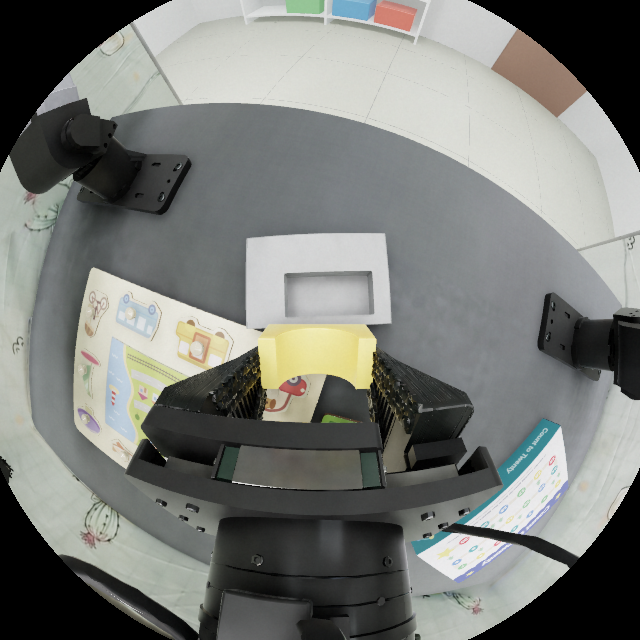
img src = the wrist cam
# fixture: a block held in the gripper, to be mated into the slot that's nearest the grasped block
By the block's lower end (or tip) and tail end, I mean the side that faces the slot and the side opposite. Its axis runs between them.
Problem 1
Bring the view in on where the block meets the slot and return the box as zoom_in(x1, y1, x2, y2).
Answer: zoom_in(170, 240, 400, 470)
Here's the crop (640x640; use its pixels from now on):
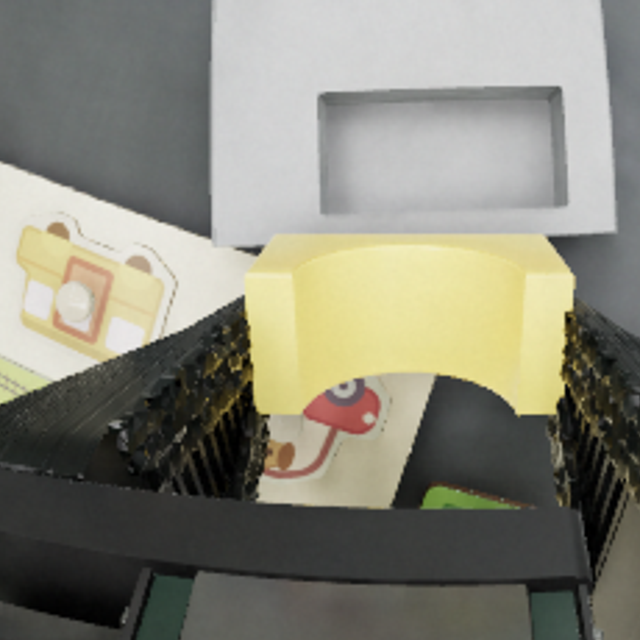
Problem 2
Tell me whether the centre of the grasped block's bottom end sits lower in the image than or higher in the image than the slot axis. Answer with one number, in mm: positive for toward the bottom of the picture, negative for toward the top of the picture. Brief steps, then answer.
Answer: Lower end at [409, 297], slot at [443, 148]
Gap along the axis ≈ 10.2 mm
Pushed straight in, it lands at [409, 293]
Its miss has a component of 144.8 px toward the bottom of the picture
Scale that way ≈ 4.32 px/mm
Offset = 144.8 / 4.32 = 33.5 mm
Answer: 33.5
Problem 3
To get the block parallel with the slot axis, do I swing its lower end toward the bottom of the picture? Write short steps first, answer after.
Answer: Lower end at [409, 297]
20 mm back along its center line: [409, 332]
If it were straight, that would be at [408, 306]
The difference has a component of 26.4 px toward the bottom of the picture
At about 5.25 px/mm, that's 26.4 / 5.25 = 5.0 mm
Its tail end leans asin(5.0 / 20) = 14° that way, so its lower end points toward the top of the picture
Answer: Yes
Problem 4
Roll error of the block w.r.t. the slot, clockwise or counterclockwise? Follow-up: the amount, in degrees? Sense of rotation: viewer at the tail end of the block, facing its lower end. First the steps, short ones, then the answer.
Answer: Across its lower end, its midline runs from [277, 296] to [541, 296]
Matched to the slot, that would run from [277, 300] to [541, 291]
So it's rolled about 2° clockwise
Answer: Clockwise, 2°
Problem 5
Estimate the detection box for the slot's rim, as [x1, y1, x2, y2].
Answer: [317, 85, 569, 215]
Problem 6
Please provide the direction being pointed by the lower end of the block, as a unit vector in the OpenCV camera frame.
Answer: [-0.01, -0.23, 0.97]
